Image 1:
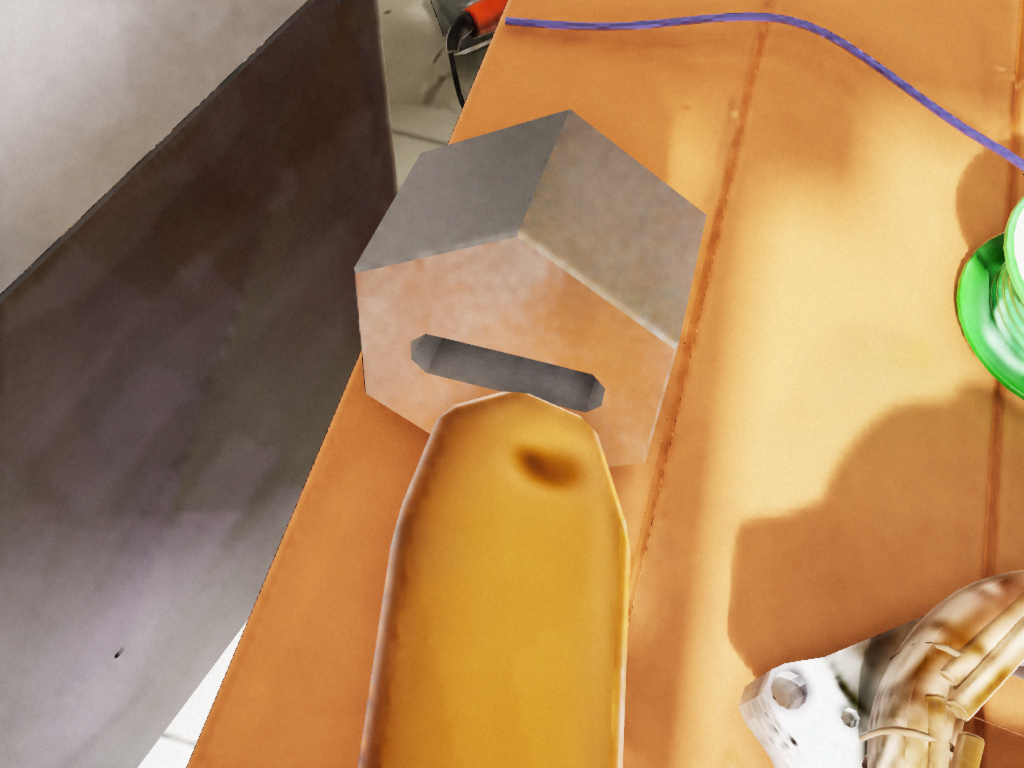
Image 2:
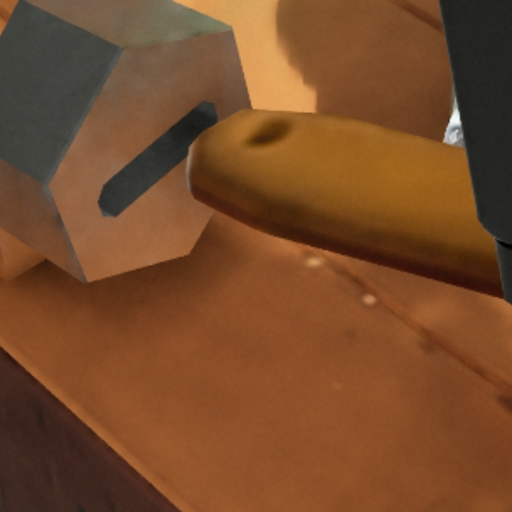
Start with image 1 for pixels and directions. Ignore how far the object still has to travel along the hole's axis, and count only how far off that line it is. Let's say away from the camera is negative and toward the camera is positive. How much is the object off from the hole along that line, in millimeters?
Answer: +4.1 mm
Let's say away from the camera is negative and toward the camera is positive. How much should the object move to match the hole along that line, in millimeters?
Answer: -4.1 mm
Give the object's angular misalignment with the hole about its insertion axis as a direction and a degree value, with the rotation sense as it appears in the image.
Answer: clockwise 10 deg
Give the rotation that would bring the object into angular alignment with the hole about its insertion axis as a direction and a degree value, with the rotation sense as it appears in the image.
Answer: anticlockwise 10 deg
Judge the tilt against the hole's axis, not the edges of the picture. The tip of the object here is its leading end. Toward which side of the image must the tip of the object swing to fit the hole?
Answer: Right
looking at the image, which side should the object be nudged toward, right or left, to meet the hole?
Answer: left
